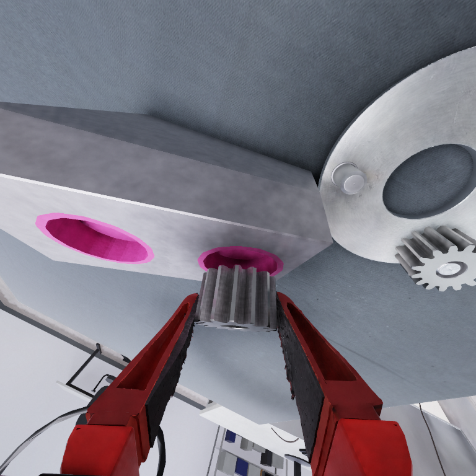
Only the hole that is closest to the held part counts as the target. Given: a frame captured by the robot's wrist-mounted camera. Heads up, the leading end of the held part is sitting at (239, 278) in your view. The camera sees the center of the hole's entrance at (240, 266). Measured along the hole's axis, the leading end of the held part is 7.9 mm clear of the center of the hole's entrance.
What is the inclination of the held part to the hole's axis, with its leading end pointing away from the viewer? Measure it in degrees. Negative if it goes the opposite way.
1
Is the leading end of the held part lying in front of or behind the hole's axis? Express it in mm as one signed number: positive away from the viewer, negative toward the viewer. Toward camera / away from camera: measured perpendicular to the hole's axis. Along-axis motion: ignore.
-0.2
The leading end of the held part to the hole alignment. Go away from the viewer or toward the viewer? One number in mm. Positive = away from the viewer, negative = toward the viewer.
0.2
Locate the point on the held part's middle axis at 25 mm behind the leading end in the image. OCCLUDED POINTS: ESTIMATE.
(235, 325)
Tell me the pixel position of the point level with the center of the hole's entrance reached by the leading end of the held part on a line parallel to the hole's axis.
(240, 266)
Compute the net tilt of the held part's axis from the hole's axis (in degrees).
1 deg
